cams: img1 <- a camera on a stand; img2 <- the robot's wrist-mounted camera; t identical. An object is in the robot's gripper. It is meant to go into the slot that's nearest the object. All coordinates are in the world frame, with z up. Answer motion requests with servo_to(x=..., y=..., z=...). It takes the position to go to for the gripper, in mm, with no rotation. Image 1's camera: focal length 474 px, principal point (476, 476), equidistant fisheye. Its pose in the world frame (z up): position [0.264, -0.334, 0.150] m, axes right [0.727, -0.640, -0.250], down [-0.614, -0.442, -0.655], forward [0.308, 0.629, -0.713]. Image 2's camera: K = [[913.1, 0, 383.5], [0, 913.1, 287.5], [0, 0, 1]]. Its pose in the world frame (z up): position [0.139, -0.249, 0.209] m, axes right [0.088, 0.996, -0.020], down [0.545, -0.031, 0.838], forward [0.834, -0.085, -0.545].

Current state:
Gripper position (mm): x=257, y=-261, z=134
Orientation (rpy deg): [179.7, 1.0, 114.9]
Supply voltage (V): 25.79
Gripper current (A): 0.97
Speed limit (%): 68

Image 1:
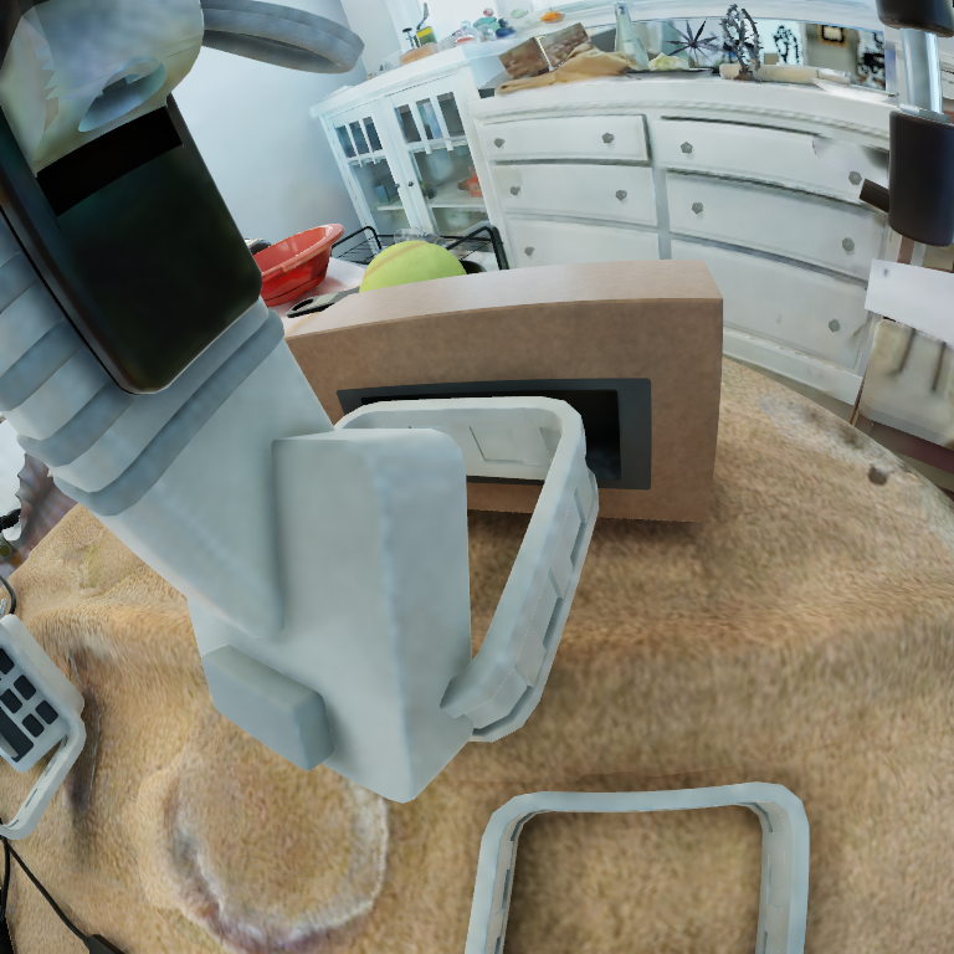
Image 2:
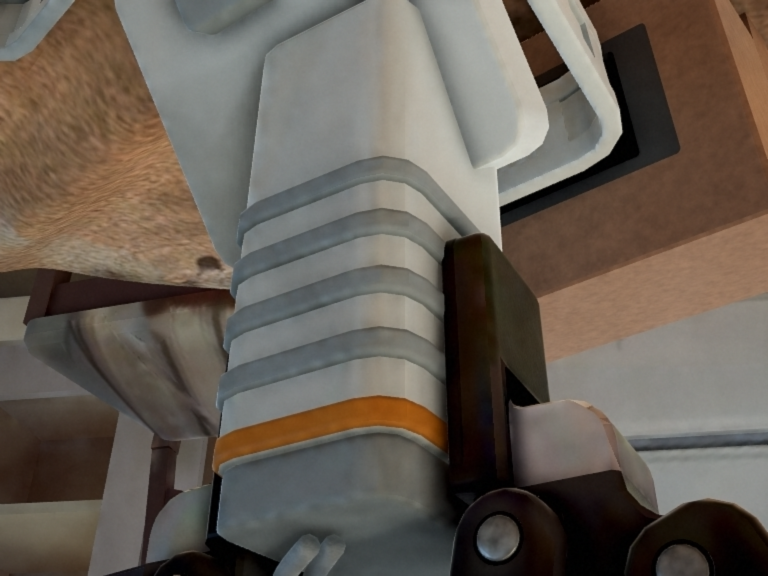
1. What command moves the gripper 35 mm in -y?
servo_to(x=257, y=-296, z=134)
